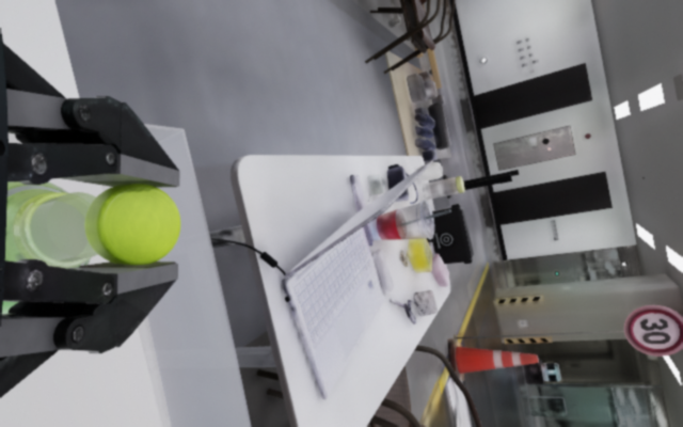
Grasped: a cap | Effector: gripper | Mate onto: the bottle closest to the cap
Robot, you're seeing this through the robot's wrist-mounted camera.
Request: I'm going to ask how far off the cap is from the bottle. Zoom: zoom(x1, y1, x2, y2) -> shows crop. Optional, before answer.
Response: zoom(10, 130, 190, 310)
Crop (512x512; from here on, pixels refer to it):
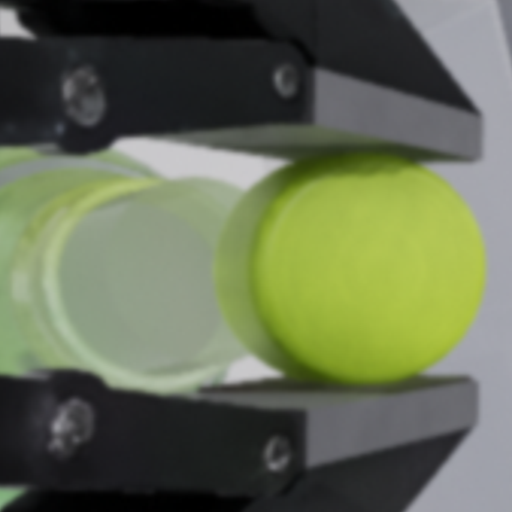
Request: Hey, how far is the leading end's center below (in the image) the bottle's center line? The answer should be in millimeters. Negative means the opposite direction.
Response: 4.2
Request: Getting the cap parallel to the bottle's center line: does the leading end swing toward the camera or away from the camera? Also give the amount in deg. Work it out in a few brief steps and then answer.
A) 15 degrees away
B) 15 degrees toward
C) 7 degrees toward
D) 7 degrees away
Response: If it were straight, the cap would be seen about 37° from end-on
It's seen about 22° from end-on
Its tail end leans 37 - 22 = 15° toward the camera, so its leading end points away from the camera
Final answer: B
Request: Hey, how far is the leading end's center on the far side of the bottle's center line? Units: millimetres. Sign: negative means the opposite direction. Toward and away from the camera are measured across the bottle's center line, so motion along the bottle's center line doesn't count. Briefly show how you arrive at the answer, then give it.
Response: Leading end at (340, 269), bottle at (209, 270)
Gap along the axis ≈ 19.0 mm
Pushed straight on, it lands at (250, 291)
Its miss has a component of 33.0 px away from the camera
Scale that way ≈ 7.08 px/mm
Offset = 33.0 / 7.08 = 4.7 mm
Final answer: 4.7
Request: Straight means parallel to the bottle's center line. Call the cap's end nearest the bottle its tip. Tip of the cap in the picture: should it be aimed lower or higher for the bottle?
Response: lower
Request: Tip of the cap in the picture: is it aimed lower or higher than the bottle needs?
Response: higher
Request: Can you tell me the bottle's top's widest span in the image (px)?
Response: 197
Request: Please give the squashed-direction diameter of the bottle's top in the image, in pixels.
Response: 181
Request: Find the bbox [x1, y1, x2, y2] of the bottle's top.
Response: [105, 178, 299, 364]
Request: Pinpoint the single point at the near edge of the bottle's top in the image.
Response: (110, 294)
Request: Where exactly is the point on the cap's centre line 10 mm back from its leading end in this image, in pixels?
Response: (373, 269)
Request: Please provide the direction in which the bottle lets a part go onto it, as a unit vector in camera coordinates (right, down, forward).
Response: [-0.88, 0.17, 0.43]
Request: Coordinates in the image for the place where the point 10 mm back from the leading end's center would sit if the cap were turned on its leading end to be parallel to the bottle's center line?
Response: (391, 256)
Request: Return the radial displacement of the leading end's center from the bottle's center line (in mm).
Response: 6.2
